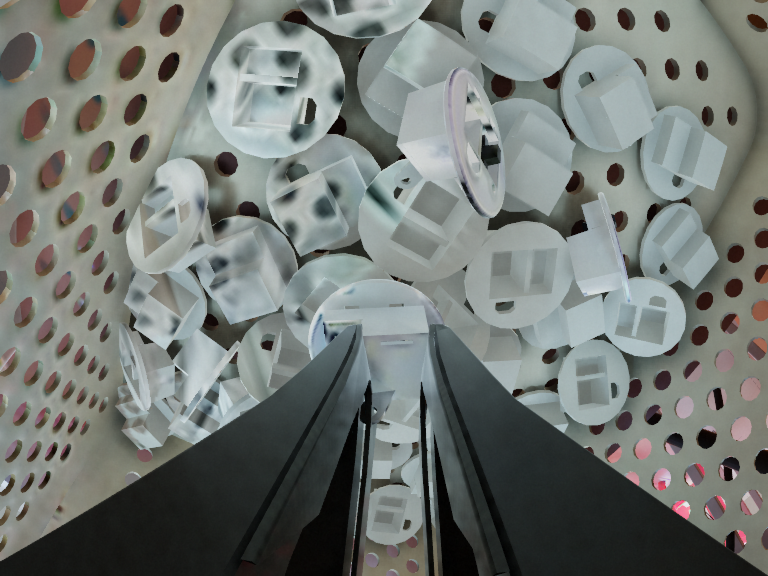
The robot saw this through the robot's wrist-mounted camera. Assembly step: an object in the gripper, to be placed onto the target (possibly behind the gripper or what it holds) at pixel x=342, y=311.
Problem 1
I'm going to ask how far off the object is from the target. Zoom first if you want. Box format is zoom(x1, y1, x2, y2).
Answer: zoom(210, 130, 490, 410)
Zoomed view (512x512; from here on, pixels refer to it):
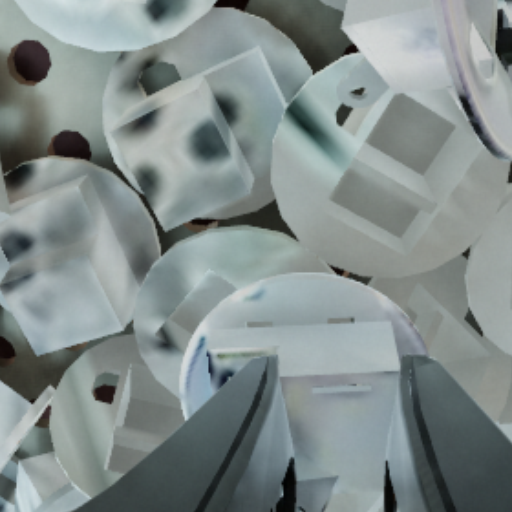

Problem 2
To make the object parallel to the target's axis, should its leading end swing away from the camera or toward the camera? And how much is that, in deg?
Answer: Toward, 8 degrees

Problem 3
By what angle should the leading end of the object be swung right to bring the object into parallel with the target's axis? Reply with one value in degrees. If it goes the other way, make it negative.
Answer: -1
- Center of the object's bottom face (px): (306, 386)
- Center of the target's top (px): (241, 331)
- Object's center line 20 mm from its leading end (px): (308, 473)
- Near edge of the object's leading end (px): (313, 269)
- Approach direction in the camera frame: [-0.04, -0.47, 0.88]
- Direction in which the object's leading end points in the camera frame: [-0.03, -0.35, 0.94]

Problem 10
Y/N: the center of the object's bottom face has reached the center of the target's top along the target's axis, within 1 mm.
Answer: No
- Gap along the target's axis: 0.0142 m
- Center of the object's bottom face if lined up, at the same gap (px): (235, 386)
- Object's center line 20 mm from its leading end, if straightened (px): (311, 491)
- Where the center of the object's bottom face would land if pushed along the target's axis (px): (304, 331)
